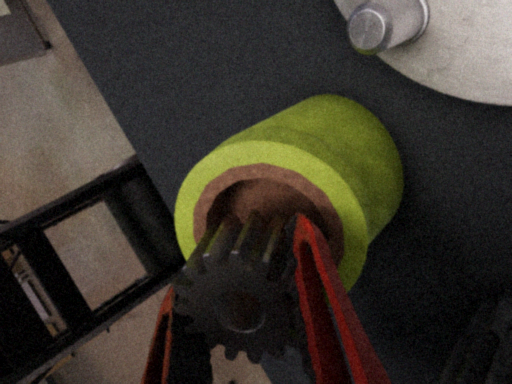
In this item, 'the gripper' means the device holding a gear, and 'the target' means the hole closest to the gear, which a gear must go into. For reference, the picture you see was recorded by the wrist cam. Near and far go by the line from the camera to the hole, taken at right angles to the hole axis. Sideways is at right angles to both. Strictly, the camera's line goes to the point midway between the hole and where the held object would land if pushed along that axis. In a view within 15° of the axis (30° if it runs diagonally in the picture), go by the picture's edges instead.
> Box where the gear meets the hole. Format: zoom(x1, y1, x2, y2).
zoom(180, 134, 430, 384)
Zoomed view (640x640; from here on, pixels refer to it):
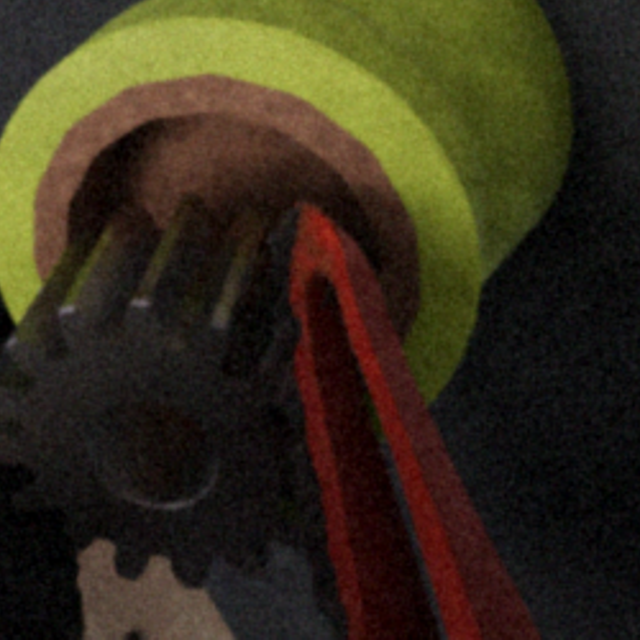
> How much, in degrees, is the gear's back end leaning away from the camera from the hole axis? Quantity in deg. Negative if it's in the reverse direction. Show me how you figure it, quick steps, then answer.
Leading end at (197, 329)
20 mm back along its center line: (162, 426)
If it were straight, that would be at (153, 417)
The difference has a component of 3.8 px farther from the camera
At about 6.54 px/mm, that's 3.8 / 6.54 = 0.6 mm
Its back end leans asin(0.6 / 20) = 2° that way, so its leading end points closer to the camera
=> 2
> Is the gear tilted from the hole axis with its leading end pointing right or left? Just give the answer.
left
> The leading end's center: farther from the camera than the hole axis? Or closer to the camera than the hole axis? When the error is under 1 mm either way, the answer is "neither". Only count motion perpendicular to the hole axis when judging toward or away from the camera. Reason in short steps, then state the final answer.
Leading end at (197, 329), hole at (217, 264)
Gap along the axis ≈ 1.6 mm
Pushed straight in, it lands at (200, 323)
Its miss has a component of 59.7 px farther from the camera
Scale that way ≈ 6.21 px/mm
Offset = 59.7 / 6.21 = 9.6 mm
=> farther
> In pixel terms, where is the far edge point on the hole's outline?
(159, 380)
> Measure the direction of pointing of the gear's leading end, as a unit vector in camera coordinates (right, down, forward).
[0.21, -0.43, 0.88]
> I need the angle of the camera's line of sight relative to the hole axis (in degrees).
32
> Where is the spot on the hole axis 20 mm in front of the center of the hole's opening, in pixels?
(175, 346)
